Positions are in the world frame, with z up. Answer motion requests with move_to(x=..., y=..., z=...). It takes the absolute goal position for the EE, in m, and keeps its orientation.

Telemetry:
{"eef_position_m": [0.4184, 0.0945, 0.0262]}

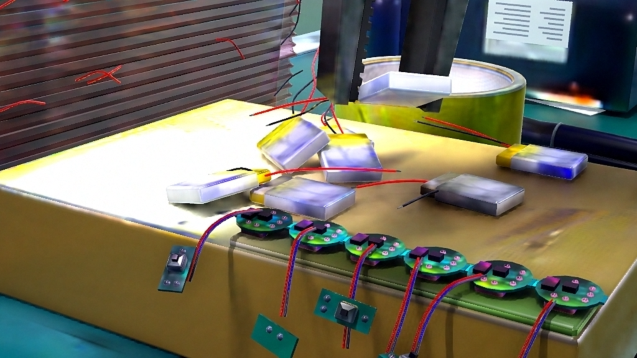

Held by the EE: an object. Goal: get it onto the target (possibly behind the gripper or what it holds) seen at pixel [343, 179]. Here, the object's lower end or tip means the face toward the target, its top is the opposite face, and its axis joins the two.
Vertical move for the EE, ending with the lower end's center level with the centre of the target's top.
move_to(x=0.4184, y=0.0945, z=-0.0044)
